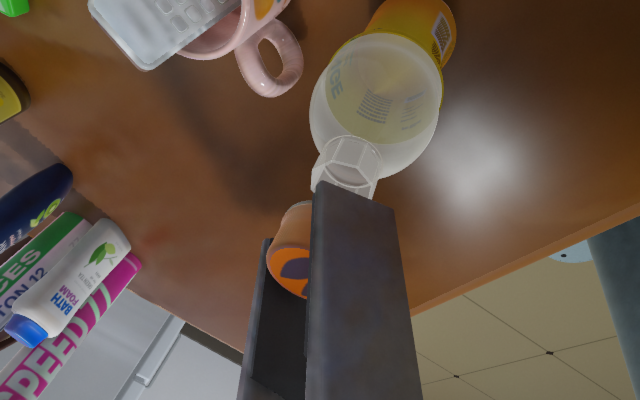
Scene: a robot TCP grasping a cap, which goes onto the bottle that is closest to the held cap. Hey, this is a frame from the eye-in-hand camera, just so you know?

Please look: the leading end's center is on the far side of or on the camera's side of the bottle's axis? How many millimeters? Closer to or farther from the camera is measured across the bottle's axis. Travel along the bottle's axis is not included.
far side, 2.0 mm
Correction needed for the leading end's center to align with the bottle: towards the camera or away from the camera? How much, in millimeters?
towards, 2.0 mm
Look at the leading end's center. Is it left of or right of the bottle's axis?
right
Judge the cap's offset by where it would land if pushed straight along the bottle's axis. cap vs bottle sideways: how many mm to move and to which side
1.0 mm, left
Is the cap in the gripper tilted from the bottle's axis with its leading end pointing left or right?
right
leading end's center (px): (325, 234)
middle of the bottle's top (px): (341, 187)
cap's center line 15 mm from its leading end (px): (311, 264)
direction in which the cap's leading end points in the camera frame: [0.33, -0.64, 0.70]
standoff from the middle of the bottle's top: 24.8 mm
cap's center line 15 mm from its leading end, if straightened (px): (313, 265)
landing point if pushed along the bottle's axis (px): (342, 191)
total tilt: 3 degrees
